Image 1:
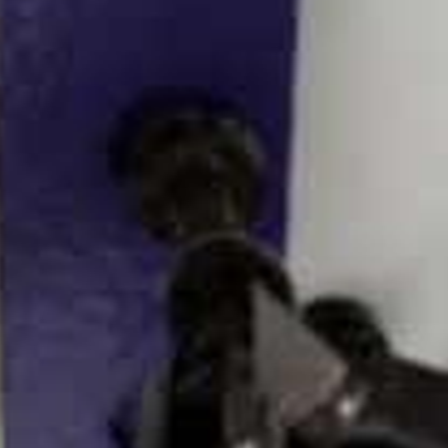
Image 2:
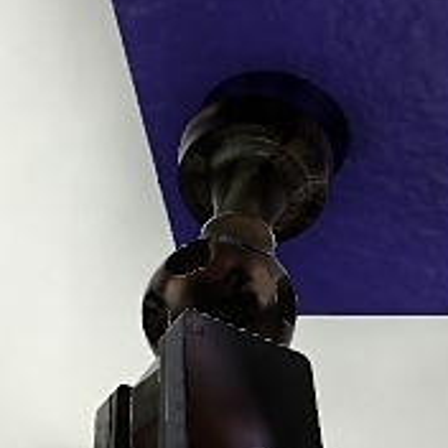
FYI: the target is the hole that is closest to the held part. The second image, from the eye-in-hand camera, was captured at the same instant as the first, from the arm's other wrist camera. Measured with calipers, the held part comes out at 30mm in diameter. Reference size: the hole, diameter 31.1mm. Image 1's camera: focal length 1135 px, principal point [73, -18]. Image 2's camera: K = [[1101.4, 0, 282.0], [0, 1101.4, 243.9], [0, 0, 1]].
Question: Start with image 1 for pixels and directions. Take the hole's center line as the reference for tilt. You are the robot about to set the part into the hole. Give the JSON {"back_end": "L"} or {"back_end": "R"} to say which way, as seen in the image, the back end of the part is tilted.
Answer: {"back_end": "L"}

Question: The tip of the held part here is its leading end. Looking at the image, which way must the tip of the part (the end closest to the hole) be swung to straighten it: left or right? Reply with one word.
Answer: left

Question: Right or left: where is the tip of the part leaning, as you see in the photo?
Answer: right

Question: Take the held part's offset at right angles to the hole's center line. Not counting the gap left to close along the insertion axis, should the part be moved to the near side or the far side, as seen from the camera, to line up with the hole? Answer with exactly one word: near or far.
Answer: near

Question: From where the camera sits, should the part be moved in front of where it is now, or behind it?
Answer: in front

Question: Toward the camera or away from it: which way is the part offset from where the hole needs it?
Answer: Away

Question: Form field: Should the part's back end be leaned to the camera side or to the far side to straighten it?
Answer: The back end should be leaned 3° to the camera side.

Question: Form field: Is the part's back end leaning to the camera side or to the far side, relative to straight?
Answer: The back end leans 3° to the far side.

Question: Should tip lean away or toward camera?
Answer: away

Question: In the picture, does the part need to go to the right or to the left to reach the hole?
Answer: It needs to go to the left.
